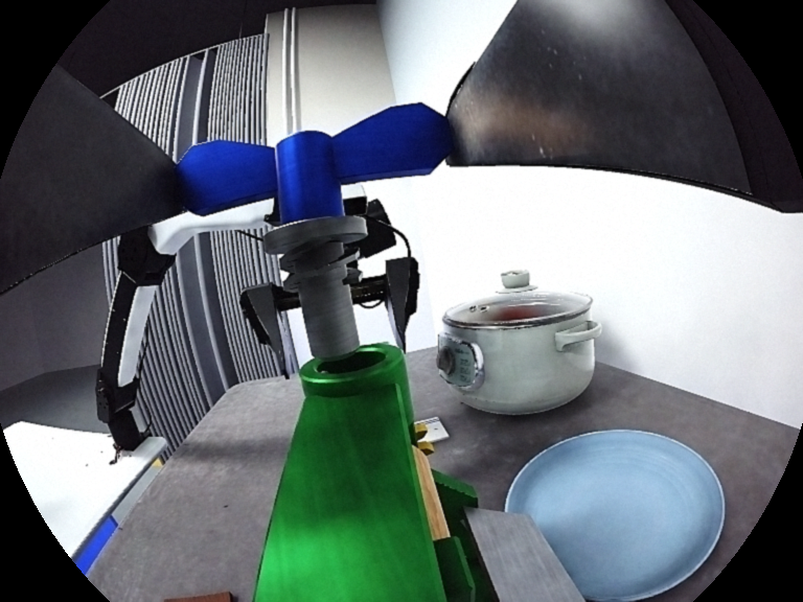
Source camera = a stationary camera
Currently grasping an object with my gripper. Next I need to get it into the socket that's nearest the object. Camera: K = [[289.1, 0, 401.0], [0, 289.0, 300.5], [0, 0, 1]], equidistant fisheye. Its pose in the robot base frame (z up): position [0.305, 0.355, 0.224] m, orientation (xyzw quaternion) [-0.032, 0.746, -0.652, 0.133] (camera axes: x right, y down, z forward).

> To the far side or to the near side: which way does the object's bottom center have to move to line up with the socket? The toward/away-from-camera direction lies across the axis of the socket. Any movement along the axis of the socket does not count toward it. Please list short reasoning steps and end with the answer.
Bottom at (336, 355), socket at (350, 359)
Gap along the axis ≈ 4.8 mm
Pushed straight in, it lands at (341, 373)
Its miss has a component of 11.5 px to the near side
Scale that way ≈ 1.14 px/mm
Offset = 11.5 / 1.14 = 10.1 mm
Final answer: Far side

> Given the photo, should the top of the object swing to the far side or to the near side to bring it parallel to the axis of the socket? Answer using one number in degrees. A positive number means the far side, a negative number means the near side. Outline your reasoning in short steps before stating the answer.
If it were straight, the object would be seen about 75° from end-on
It's seen about 74° from end-on
Its top leans 75 - 74 = 1° to the near side, so its bottom points to the far side
Final answer: 1

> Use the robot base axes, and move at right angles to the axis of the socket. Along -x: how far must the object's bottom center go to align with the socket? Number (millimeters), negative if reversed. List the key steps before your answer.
Move right ≈ 3.2 mm, along [-0.89, -0.46, 0.00]
Move to the far side ≈ 10.1 mm, along [0.46, -0.89, 0.00]
x: 3.2 × -0.89 + 10.1 × 0.46 = 1.8 mm
Final answer: -1.8

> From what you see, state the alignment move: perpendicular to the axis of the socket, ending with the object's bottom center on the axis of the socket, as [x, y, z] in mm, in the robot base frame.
[1.9, -10.4, 0.0]

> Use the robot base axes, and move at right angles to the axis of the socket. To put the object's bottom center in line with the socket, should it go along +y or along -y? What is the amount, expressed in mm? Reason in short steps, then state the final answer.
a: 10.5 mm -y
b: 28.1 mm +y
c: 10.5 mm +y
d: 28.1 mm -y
Move right ≈ 3.2 mm, along [-0.89, -0.46, 0.00]
Move to the far side ≈ 10.1 mm, along [0.46, -0.89, 0.00]
y: 3.2 × -0.46 + 10.1 × -0.89 = -10.5 mm
Final answer: a

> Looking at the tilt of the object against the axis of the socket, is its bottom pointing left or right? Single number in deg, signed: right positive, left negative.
0

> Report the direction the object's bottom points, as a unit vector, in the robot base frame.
[0.01, -0.02, -1.00]

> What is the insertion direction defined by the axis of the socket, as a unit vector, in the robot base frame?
[0.00, 0.00, -1.00]
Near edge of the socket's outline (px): (353, 370)
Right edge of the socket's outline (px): (385, 352)
